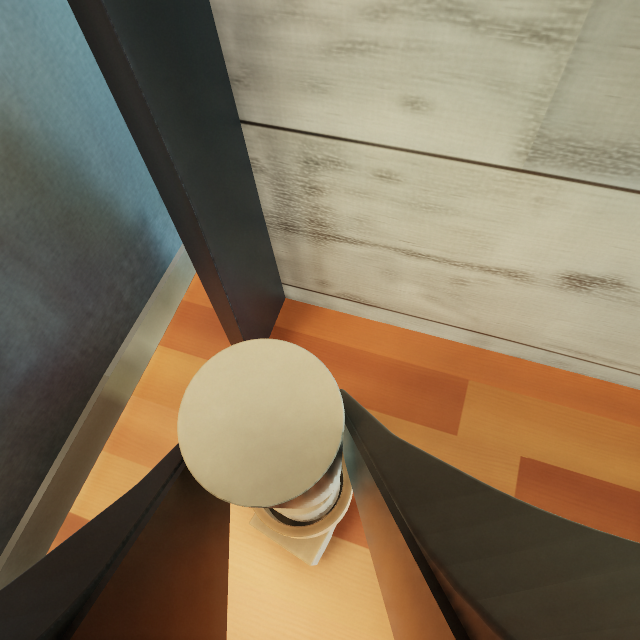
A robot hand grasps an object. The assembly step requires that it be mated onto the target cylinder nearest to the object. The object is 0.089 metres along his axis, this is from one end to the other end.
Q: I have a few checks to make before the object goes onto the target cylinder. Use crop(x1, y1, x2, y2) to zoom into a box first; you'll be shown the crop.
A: crop(120, 260, 420, 560)
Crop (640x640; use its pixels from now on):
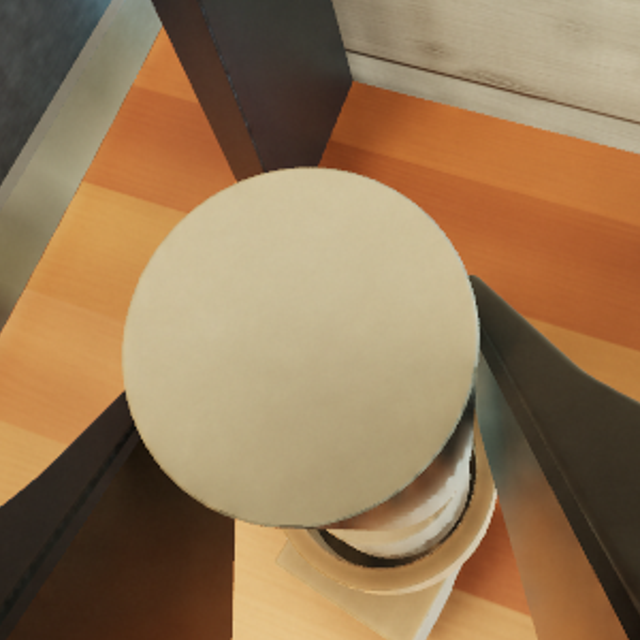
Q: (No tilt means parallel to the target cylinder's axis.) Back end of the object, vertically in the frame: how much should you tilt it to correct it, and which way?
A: 5°, up
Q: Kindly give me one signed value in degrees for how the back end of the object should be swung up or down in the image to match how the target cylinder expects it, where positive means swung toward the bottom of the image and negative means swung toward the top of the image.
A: -5°
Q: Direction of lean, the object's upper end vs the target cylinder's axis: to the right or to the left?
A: right
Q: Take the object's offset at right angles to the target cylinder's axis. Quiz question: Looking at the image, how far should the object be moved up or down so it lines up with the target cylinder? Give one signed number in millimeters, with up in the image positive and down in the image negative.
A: -2.0 mm
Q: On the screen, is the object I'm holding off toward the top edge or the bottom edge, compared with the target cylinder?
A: top
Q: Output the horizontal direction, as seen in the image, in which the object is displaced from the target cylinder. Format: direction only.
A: right
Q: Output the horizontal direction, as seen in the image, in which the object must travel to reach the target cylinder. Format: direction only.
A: left
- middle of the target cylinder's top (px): (377, 451)
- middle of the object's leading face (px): (383, 435)
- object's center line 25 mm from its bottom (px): (370, 419)
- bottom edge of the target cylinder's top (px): (375, 546)
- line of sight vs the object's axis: 7°
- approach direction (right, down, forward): [0.07, 0.45, 0.89]
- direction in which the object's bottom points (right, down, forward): [0.04, 0.37, 0.93]
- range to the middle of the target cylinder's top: 17.4 cm
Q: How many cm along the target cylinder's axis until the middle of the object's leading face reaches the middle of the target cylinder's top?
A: Can't tell exactly from nearly end-on: about 0.00 to 0.70 cm. A side view would help.
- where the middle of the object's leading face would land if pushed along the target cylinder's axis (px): (386, 439)
